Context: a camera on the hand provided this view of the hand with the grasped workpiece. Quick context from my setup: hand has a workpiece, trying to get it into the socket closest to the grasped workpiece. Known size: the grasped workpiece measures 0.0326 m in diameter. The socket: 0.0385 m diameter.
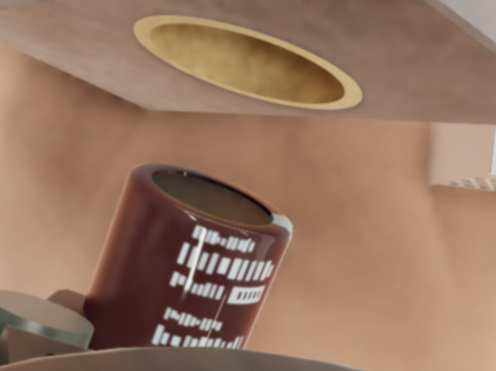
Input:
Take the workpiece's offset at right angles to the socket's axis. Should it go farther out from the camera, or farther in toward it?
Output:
Farther out from the camera, 2 mm.
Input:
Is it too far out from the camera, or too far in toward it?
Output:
Too far in toward the camera, 2 mm.
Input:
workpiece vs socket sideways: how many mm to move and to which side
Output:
2 mm, left
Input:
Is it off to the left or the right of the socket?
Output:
right
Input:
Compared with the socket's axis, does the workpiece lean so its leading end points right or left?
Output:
right
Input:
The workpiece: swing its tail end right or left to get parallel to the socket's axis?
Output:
right
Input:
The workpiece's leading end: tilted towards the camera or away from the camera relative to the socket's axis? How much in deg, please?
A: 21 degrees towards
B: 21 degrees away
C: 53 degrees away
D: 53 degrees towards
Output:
A
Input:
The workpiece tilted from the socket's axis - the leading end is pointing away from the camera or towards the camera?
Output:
towards
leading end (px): (213, 195)
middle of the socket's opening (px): (245, 66)
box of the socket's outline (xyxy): [150, 23, 344, 103]
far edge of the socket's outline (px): (238, 89)
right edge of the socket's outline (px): (342, 97)
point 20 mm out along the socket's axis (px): (213, 166)
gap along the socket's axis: 25 mm
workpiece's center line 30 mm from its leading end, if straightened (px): (163, 348)
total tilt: 21 degrees
